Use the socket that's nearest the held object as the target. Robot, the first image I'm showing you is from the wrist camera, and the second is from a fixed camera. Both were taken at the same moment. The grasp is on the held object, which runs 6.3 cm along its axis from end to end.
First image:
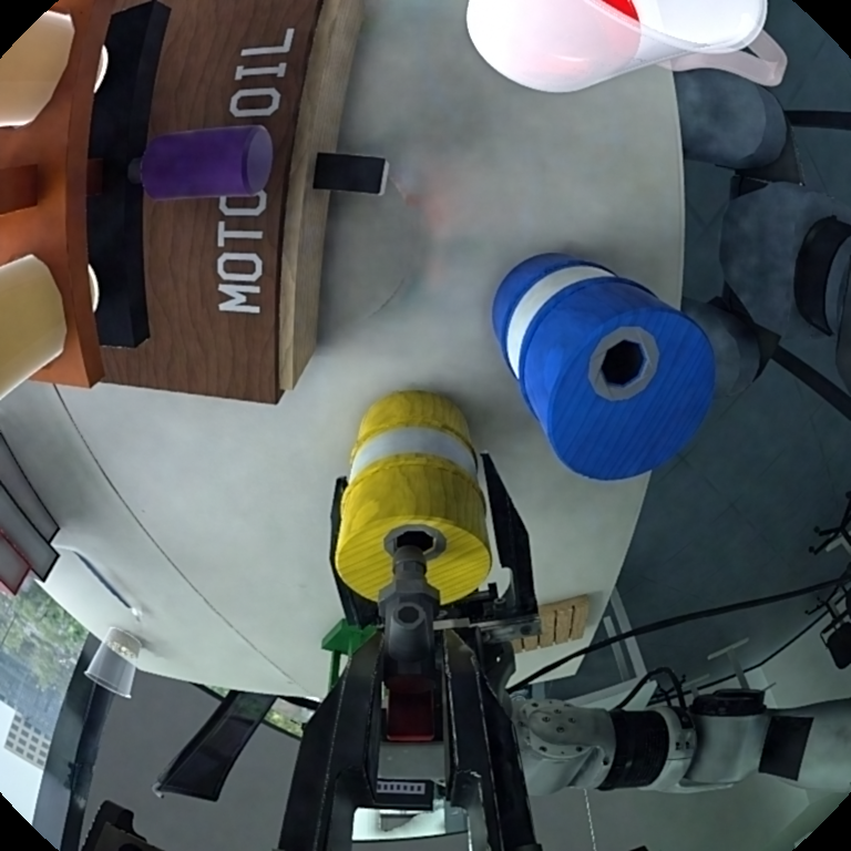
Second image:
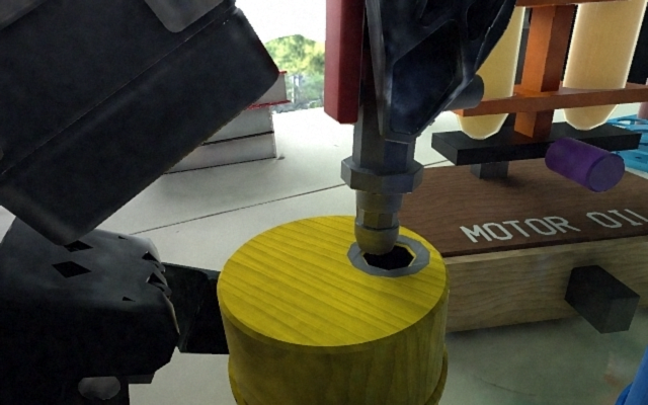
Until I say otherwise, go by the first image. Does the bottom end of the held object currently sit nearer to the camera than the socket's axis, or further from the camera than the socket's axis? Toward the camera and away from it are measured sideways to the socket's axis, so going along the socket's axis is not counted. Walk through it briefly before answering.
The first image: leading end at (409, 553), socket at (415, 544)
The second image: leading end at (375, 246), socket at (388, 253)
Let g be the gap along the axis, d the offset away from the first image's camera, and s the offset to the right in the first image
s ≈ -1.9 mm
In the first image it looks 3.4 mm out along the axis: 0.78 g + 0.63 d + 0.01 s = 3.4
In the second image it looks -3.6 mm across the axis (right is positive): -0.91 d + 0.41 s = -3.6
Solving: g = 1.9 mm, d = 3.1 mm
Answer: further
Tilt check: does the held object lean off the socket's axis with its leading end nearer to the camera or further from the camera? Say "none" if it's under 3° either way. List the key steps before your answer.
If it were straight, the held object would be seen about 53° from end-on
It's seen about 48° from end-on
Its rear end leans 53 - 48 = 5° nearer to the camera, so its leading end points further from the camera
Answer: further
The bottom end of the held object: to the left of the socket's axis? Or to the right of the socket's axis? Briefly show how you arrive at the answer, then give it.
Leading end at (409, 553), socket at (415, 544)
Gap along the axis ≈ 1.8 mm
Pushed straight in, it lands at (409, 549)
Its miss has a component of 5.5 px to the left
Scale that way ≈ 2.84 px/mm
Offset = 5.5 / 2.84 = 1.9 mm
Answer: left
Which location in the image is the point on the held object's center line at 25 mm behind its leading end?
(409, 612)
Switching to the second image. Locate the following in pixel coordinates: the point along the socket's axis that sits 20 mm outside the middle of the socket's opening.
(389, 185)
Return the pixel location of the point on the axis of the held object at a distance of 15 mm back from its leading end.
(379, 195)
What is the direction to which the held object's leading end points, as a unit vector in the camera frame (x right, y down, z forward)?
[-0.02, 0.92, 0.39]
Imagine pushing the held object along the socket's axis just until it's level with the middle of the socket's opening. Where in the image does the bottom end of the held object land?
(375, 252)
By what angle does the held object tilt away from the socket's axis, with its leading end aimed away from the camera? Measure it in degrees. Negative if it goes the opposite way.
-2
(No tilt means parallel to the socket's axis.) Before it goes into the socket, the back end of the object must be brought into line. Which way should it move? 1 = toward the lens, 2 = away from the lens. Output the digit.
1
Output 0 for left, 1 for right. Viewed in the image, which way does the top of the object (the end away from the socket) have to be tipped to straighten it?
0
